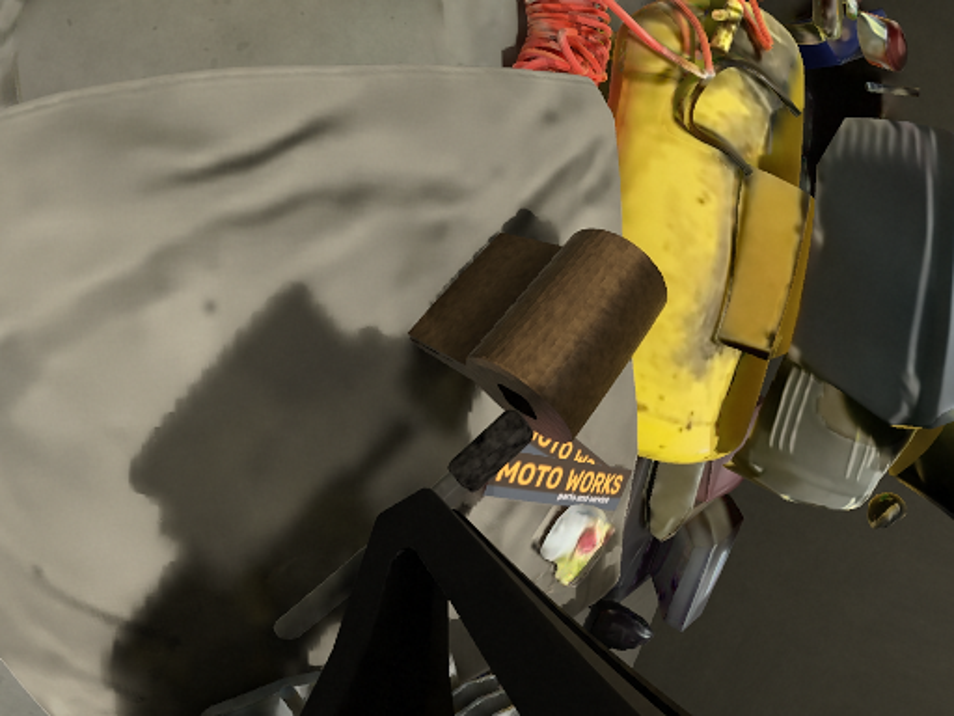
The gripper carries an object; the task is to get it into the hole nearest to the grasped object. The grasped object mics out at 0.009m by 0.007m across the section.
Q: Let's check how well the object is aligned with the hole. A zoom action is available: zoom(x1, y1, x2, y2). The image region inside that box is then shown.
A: zoom(400, 330, 640, 570)
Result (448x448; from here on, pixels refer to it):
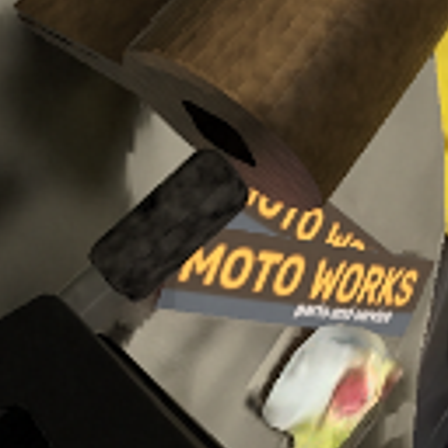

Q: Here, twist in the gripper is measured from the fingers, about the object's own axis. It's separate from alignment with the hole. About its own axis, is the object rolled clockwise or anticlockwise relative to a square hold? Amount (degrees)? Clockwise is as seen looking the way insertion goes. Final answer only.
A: 18° clockwise

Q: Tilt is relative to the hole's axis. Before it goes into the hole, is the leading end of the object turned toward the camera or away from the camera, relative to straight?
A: toward

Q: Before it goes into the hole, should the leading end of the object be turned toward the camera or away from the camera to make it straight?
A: away

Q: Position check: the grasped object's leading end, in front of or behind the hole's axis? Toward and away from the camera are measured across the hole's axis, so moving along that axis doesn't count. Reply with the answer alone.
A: In front

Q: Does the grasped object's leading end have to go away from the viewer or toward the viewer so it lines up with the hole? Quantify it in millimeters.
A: 9.6 mm away

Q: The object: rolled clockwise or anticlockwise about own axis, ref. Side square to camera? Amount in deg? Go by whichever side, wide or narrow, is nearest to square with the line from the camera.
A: 26° anticlockwise

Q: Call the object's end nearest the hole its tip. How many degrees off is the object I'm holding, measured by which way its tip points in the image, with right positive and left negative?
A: 8°

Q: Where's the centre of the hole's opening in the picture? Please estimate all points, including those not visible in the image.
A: (219, 134)

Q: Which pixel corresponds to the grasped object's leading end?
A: (232, 168)

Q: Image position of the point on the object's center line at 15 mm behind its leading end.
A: (139, 254)

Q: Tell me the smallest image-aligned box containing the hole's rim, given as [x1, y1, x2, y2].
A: [182, 99, 256, 167]

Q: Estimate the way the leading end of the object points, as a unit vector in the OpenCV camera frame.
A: [0.73, -0.67, 0.11]

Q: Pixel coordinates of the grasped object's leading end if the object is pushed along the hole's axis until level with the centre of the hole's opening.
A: (256, 137)

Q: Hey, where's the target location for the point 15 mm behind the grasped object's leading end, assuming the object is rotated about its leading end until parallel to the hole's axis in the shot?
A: (153, 267)

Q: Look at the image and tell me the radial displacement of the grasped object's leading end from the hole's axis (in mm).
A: 10.4
